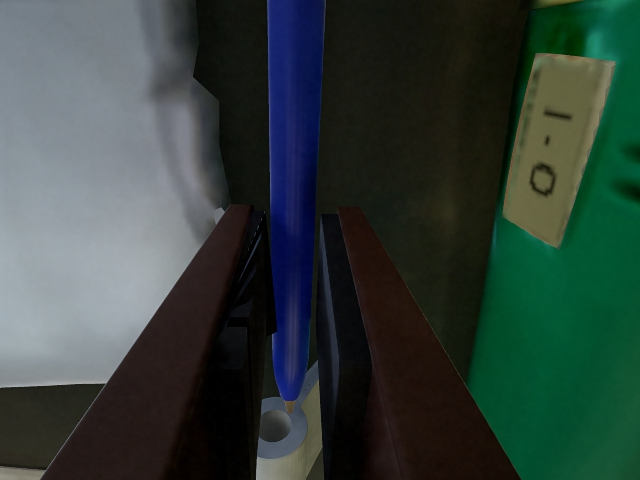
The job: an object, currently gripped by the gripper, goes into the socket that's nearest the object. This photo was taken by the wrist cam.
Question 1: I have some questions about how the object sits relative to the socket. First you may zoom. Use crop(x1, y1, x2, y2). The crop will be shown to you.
crop(220, 350, 340, 470)
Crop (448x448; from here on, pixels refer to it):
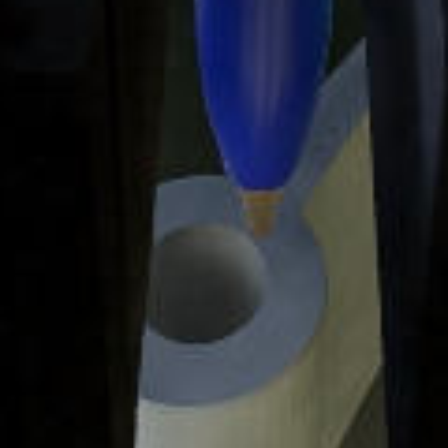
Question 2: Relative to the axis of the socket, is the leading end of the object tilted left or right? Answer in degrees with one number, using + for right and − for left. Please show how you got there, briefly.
Leading end at (260, 241)
10 mm back along its center line: (261, 139)
If it were straight, that would be at (260, 138)
The difference has a component of 1.5 px right
At about 15.61 px/mm, that's 1.5 / 15.61 = 0.1 mm
Its back end leans asin(0.1 / 10) = 1° that way, so its leading end points left
Final answer: -1
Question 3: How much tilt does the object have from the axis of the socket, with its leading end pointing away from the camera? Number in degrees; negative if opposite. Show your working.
If it were straight, the object would be seen about 37° from end-on
It's seen about 36° from end-on
Its back end leans 37 - 36 = 1° toward the camera, so its leading end points away from the camera
Final answer: +1
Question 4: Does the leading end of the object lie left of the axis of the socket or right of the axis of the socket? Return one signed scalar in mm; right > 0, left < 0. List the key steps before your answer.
Leading end at (260, 241), socket at (200, 281)
Gap along the axis ≈ 1.6 mm
Pushed straight in, it lands at (260, 257)
Its miss has a component of 59.8 px right
Scale that way ≈ 14.89 px/mm
Offset = 59.8 / 14.89 = 4.0 mm
Final answer: +4.0
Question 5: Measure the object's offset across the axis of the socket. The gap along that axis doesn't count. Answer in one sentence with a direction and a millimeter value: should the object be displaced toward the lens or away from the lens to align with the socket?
It should be displaced 1.4 mm toward the lens.
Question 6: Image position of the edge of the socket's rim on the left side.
(133, 286)
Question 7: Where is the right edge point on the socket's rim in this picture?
(267, 276)
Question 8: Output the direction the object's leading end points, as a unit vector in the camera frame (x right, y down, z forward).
[-0.05, 0.89, 0.46]
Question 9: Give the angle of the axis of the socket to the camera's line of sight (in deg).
35
